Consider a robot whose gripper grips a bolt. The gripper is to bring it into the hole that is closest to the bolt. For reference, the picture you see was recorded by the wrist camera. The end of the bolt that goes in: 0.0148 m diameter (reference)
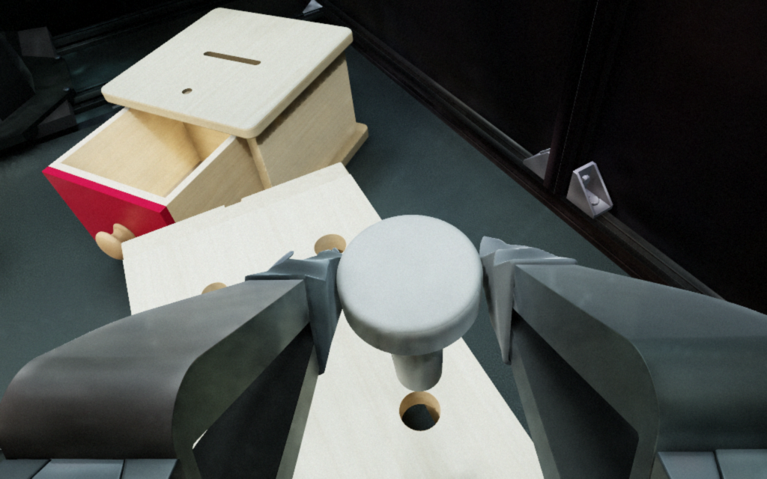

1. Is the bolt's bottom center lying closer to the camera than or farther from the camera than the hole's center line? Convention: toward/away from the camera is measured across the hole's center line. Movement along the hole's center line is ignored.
Closer

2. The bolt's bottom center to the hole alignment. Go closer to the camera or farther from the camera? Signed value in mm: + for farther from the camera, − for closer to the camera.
5

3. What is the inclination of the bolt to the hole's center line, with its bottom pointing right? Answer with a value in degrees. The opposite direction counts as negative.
1

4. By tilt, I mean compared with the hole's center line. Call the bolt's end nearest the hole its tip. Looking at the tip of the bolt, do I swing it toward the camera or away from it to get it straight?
Toward

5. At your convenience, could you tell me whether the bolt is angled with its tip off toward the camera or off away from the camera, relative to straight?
Away
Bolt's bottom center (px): [418, 369]
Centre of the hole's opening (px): [419, 410]
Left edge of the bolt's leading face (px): [395, 371]
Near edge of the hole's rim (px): [421, 431]
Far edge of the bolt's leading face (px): [417, 348]
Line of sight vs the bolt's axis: 24°
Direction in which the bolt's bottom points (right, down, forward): [0.10, 0.62, 0.78]
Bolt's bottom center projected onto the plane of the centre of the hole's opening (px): [422, 423]
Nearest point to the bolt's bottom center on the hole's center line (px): [415, 355]
